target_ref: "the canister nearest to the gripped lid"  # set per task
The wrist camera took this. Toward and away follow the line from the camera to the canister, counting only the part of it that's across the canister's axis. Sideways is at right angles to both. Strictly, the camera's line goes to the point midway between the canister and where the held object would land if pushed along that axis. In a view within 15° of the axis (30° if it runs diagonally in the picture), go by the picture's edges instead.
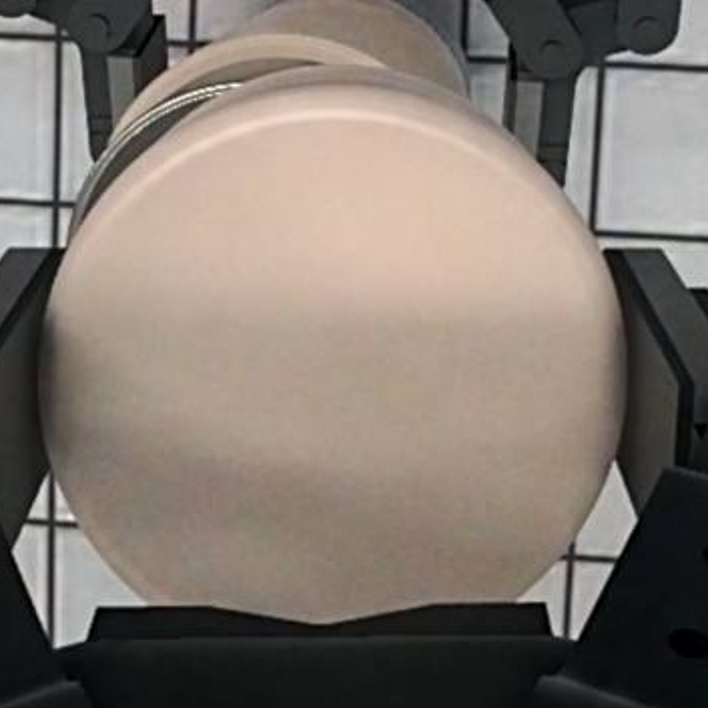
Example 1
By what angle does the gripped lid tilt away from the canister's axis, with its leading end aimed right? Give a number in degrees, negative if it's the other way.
-3
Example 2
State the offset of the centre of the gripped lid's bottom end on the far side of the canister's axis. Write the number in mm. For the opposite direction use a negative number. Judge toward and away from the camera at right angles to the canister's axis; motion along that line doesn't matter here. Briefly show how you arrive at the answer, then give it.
Leading end at [339, 307], canister at [256, 273]
Gap along the axis ≈ 15.4 mm
Pushed straight on, it lands at [349, 271]
Its miss has a component of 38.1 px toward the camera
Scale that way ≈ 6.66 px/mm
Offset = 38.1 / 6.66 = 5.7 mm
=> -5.7
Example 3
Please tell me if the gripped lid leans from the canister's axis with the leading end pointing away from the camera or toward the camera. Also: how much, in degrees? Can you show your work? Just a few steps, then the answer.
If it were straight, the gripped lid would be seen about 20° from end-on
It's seen about 16° from end-on
Its rear end leans 20 - 16 = 4° toward the camera, so its leading end points away from the camera
=> 4° away
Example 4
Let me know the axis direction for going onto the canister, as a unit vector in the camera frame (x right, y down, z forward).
[0.05, -0.11, 0.99]
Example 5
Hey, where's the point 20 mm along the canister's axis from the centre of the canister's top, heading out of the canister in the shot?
[230, 321]
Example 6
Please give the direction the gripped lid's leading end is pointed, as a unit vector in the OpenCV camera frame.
[-0.04, -0.05, 1.00]
